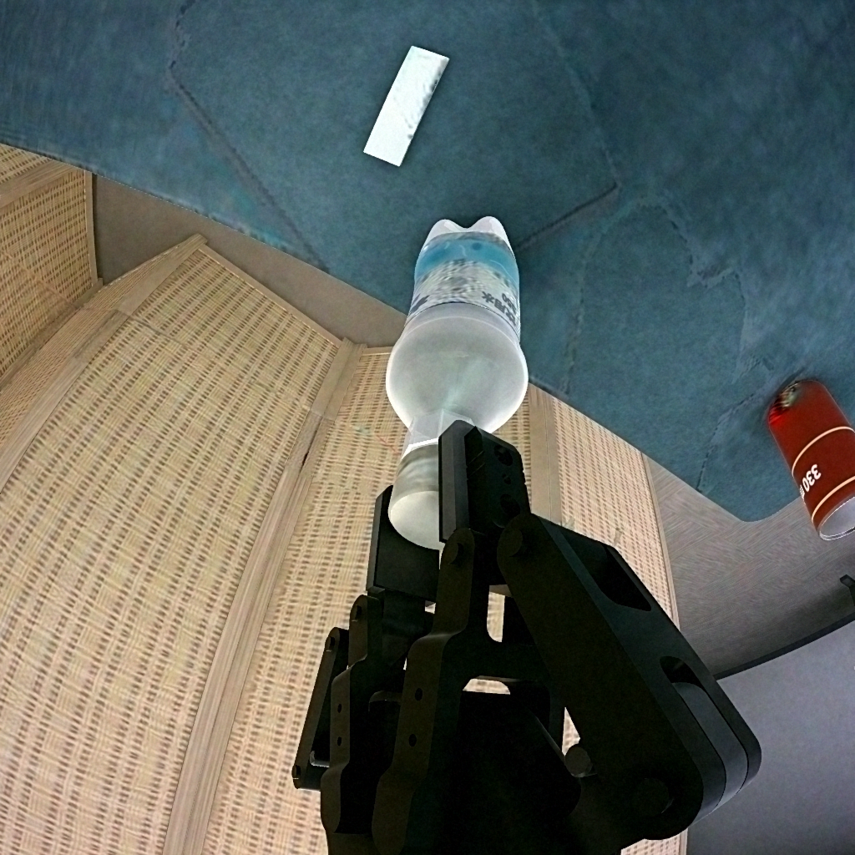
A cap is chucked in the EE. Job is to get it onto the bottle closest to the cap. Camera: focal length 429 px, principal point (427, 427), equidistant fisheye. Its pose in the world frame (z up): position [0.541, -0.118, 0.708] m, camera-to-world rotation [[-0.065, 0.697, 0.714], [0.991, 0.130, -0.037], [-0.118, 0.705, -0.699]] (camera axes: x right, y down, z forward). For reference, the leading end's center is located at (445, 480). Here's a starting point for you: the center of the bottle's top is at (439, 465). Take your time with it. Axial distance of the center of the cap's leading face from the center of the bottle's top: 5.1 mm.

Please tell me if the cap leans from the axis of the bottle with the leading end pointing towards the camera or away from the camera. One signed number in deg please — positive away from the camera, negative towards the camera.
4

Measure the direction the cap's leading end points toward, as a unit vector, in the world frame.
[0.08, 0.03, -1.00]

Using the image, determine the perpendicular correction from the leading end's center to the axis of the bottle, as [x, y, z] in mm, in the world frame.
[-0.8, -2.5, 0.0]

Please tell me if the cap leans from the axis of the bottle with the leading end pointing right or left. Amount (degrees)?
2° right

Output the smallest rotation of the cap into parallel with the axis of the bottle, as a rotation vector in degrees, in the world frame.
[-2, 4, 0]

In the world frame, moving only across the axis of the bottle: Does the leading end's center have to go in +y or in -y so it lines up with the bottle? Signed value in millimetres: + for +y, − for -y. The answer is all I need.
-2.5

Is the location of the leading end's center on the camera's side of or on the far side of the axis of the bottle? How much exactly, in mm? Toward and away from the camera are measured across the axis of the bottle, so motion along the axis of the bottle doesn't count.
0.9 mm to the far side

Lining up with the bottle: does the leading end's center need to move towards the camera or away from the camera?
Towards

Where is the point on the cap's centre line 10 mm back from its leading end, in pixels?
(441, 505)

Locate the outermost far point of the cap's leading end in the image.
(441, 511)

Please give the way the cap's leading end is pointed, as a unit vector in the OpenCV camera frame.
[0.14, -0.65, 0.75]

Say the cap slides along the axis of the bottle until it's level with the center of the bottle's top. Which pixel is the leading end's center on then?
(446, 468)

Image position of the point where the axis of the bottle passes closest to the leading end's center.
(437, 478)
